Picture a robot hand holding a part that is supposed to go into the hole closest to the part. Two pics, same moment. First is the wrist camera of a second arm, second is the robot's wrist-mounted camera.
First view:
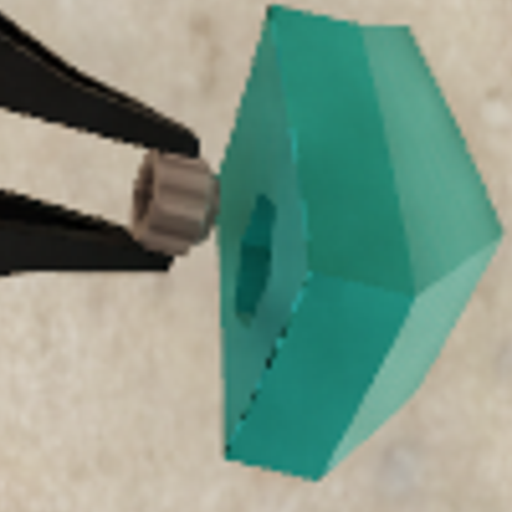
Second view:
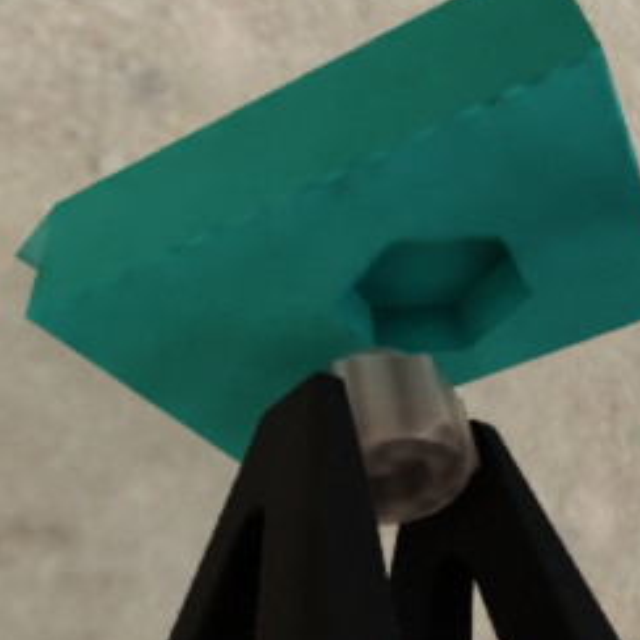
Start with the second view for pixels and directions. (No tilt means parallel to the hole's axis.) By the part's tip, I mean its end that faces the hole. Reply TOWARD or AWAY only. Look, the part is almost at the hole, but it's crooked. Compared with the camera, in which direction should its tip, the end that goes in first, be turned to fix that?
TOWARD
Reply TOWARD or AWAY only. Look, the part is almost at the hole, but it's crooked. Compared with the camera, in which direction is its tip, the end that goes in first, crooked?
AWAY
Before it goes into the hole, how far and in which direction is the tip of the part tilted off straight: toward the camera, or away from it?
5° away from the camera
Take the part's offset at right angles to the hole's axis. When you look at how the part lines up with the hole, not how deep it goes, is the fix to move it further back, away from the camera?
No
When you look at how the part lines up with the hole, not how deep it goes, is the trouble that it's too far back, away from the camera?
Yes
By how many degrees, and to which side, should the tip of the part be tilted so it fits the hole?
2° to the right
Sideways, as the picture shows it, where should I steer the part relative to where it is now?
Further right
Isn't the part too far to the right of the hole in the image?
No
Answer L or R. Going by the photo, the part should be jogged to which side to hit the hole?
R
